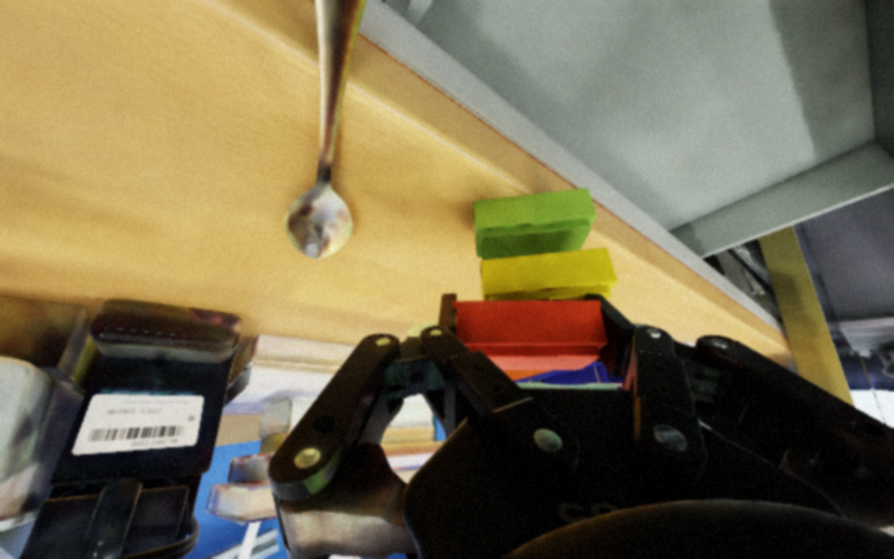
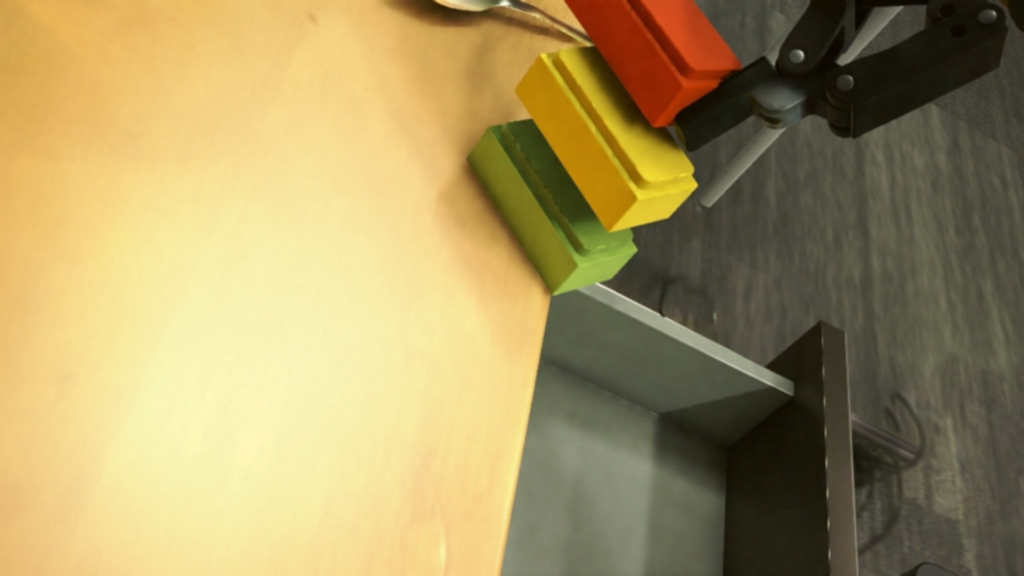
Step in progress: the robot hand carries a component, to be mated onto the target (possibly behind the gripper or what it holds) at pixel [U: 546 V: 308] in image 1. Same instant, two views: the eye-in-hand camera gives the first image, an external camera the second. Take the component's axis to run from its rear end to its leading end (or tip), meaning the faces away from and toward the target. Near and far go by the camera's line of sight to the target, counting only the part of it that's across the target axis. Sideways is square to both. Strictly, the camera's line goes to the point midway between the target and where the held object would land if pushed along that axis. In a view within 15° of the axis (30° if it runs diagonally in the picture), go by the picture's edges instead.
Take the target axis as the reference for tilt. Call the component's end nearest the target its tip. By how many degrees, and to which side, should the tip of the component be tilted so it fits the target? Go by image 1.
3.3° to the left

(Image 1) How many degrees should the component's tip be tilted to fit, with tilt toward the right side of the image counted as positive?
-3.3°

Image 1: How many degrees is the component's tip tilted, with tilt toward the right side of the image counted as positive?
3.3°

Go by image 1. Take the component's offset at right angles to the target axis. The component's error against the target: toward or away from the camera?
Toward

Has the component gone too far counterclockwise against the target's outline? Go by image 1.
No

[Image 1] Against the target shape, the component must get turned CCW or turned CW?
CCW

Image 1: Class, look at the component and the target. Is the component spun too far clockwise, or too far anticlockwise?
clockwise

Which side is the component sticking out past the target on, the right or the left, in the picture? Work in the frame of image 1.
left

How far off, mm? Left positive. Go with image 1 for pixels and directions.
13.5 mm

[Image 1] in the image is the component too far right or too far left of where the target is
too far left
